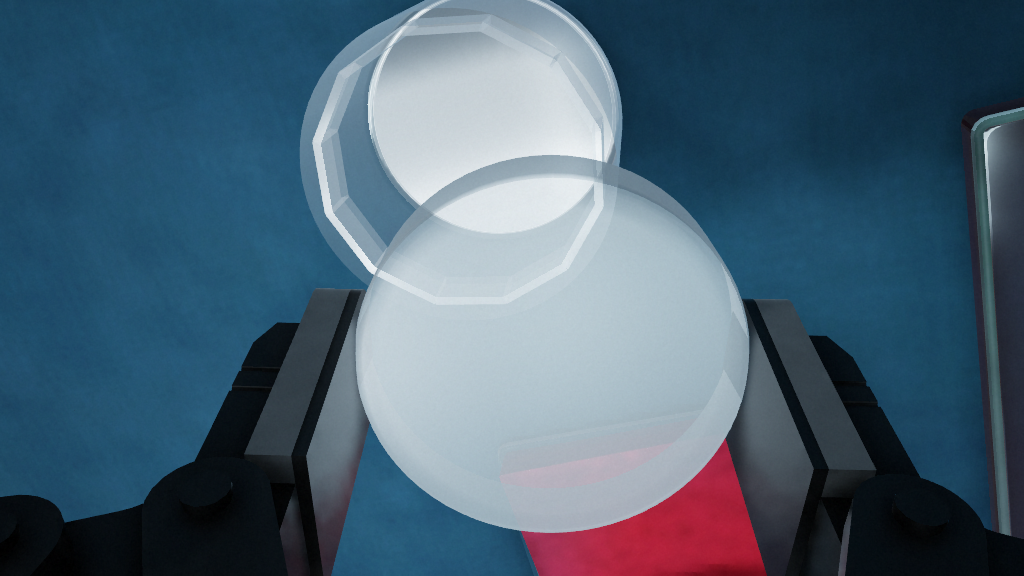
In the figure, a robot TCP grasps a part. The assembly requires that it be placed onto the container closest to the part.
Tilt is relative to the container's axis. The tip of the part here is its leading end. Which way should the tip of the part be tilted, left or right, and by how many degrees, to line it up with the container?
Right, 5.0 degrees

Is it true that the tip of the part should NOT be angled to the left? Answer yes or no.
yes

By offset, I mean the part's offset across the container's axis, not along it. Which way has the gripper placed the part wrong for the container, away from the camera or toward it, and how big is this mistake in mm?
Away from the camera, 11.9 mm.

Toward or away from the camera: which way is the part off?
Away from the camera

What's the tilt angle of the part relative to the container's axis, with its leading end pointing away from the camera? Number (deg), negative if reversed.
6.4
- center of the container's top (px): [457, 174]
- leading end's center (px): [549, 334]
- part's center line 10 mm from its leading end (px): [550, 363]
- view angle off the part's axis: 23.9°
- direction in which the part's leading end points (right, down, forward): [0.02, -0.35, 0.93]
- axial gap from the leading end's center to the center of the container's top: 17.1 mm
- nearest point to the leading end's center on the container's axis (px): [434, 211]
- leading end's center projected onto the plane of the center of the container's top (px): [559, 286]
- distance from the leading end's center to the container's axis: 25.0 mm
